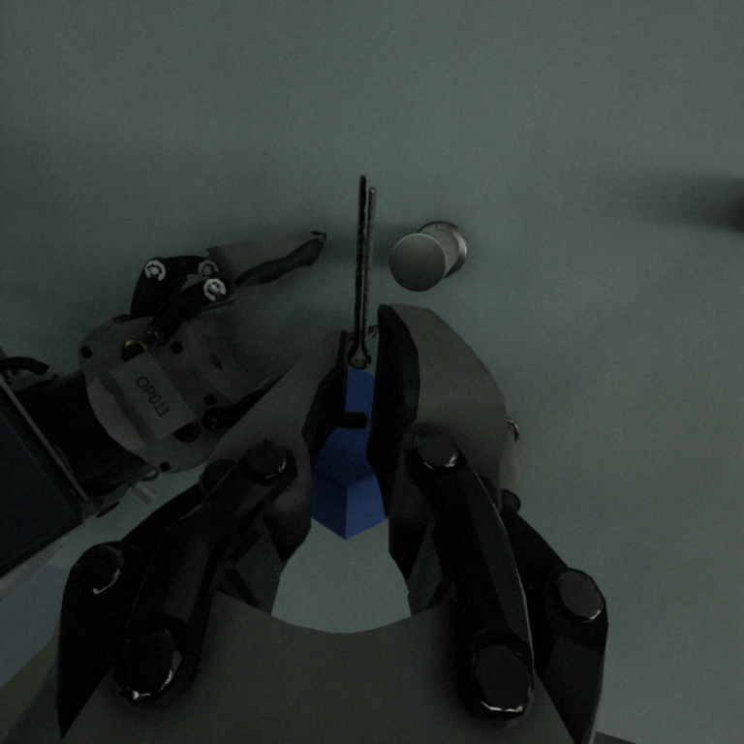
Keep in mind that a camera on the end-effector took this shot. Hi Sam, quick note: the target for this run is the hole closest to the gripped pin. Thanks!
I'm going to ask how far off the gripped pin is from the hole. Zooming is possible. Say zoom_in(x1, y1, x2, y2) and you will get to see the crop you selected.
zoom_in(200, 260, 470, 530)
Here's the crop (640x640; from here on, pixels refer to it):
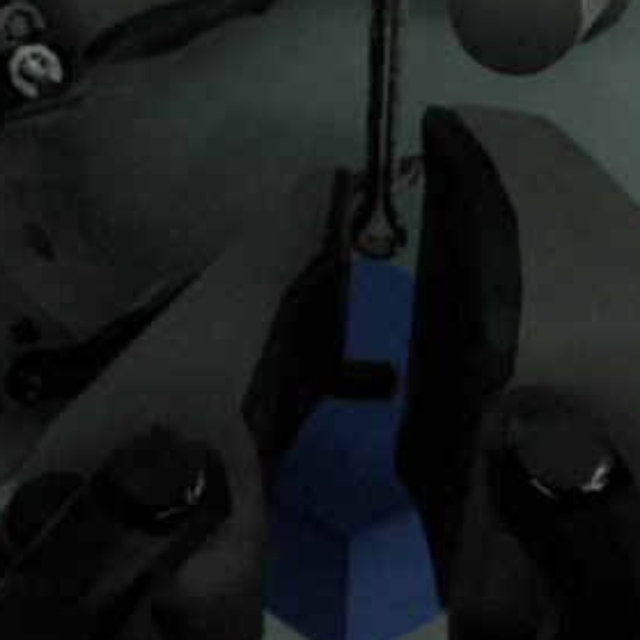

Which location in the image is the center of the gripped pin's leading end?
(377, 257)

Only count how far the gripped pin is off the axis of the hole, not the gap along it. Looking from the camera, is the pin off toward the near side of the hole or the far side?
Near side

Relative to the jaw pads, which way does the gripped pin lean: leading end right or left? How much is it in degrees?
1° left

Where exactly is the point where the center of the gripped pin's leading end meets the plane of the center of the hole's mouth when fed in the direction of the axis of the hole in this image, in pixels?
(370, 397)

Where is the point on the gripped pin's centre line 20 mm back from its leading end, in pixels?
(384, 117)

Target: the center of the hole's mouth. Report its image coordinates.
(361, 380)

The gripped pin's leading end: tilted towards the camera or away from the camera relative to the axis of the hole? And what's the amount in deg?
12° towards

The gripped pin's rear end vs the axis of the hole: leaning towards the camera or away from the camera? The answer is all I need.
away

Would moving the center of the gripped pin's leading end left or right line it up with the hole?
left

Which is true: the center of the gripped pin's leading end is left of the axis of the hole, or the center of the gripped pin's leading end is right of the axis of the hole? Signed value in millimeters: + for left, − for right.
-1.4

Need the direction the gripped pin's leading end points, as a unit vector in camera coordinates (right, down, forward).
[-0.06, 0.79, 0.60]
